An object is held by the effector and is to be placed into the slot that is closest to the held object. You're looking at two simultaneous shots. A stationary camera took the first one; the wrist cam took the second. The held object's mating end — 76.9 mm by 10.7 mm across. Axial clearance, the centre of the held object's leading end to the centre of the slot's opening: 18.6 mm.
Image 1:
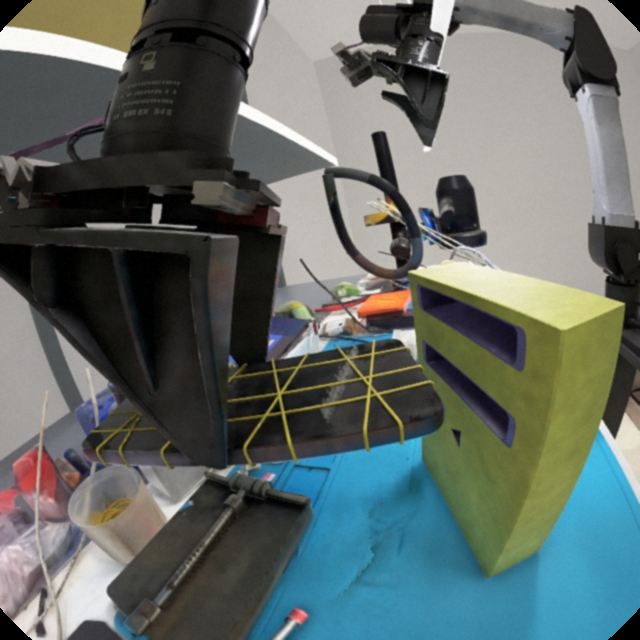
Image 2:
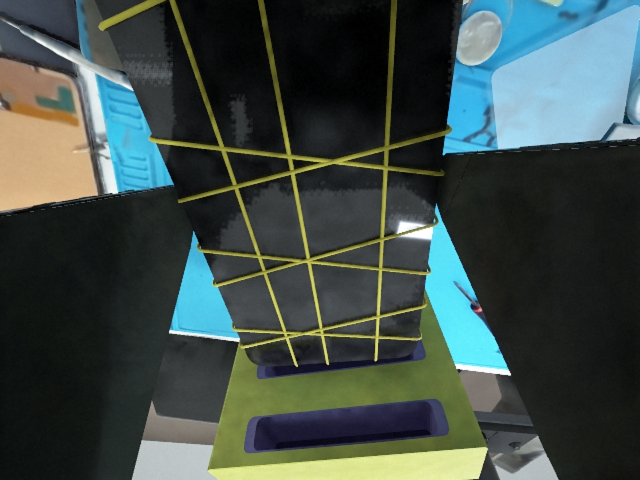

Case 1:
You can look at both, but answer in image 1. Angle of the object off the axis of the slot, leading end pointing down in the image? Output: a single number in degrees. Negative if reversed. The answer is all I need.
3
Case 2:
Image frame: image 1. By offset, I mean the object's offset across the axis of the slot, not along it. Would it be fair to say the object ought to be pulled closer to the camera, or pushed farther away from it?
pushed
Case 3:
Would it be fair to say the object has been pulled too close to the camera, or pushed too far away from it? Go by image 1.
pulled
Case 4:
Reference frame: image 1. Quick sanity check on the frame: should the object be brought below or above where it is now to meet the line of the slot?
Below
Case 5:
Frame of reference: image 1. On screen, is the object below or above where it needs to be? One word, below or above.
above
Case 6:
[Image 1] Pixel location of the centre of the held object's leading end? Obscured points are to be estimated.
(422, 372)
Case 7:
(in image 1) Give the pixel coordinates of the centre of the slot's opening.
(459, 383)
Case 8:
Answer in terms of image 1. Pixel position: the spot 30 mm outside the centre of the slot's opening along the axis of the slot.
(400, 400)
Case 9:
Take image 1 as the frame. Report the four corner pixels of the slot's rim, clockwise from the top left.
(425, 341), (510, 415), (505, 443), (426, 362)
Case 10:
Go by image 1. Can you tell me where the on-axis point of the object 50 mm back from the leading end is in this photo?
(310, 394)
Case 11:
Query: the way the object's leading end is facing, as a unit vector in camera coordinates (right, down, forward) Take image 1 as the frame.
[0.98, -0.19, -0.06]
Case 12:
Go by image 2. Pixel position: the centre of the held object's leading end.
(332, 356)
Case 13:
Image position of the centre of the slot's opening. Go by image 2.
(337, 356)
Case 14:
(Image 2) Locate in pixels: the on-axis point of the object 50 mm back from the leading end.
(321, 277)
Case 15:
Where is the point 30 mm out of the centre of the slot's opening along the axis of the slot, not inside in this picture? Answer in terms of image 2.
(327, 320)
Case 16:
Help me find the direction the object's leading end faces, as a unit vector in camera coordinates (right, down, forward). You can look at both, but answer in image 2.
[0.11, 0.80, 0.58]
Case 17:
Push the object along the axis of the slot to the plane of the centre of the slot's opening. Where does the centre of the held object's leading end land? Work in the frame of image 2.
(339, 377)
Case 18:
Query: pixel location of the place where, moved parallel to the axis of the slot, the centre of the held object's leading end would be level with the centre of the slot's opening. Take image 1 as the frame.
(458, 361)
